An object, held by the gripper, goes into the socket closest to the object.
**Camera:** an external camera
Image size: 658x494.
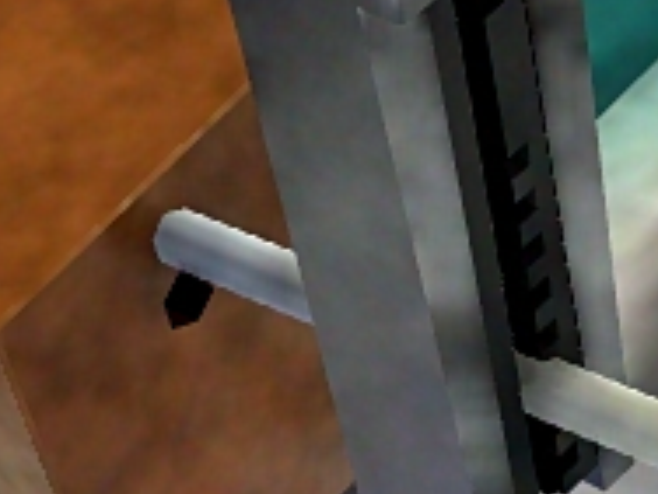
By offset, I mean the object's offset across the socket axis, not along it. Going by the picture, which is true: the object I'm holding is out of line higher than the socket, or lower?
higher

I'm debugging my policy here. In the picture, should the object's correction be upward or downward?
Downward

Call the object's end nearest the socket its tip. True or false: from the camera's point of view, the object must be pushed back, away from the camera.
True

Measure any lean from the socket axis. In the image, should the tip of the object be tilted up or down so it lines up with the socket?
up

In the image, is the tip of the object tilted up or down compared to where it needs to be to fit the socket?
down

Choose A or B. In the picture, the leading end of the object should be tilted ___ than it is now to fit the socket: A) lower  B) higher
B

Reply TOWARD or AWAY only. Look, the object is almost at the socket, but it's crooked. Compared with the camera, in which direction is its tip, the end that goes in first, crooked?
AWAY

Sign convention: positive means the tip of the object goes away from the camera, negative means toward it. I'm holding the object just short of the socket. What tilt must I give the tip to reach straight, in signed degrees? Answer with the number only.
-2

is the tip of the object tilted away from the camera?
yes
